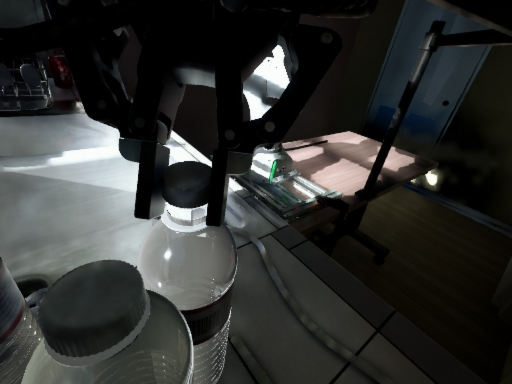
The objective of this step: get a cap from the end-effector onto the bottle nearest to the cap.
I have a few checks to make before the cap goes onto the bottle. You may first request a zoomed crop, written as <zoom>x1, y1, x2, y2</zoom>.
<zoom>140, 140, 240, 240</zoom>
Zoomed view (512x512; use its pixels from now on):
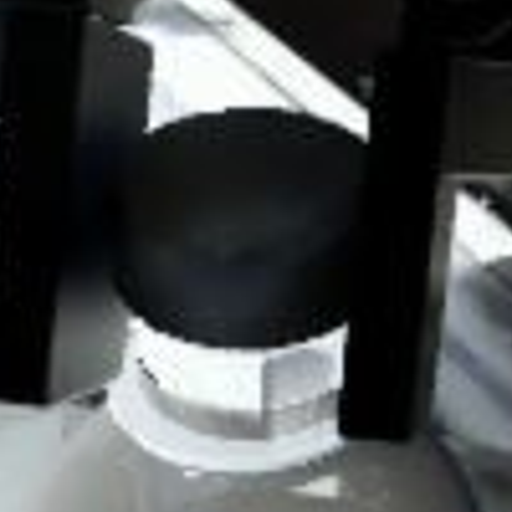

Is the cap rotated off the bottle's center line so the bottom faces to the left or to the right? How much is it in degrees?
3° right

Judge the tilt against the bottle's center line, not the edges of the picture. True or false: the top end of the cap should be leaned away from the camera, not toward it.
True
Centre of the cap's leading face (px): [255, 260]
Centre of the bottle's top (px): [254, 294]
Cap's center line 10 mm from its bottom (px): [250, 186]
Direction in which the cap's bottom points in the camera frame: [-0.11, 0.78, 0.62]
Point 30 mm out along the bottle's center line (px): [252, 39]
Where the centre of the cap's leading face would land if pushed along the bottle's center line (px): [256, 291]
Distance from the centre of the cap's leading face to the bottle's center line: 0.6 mm
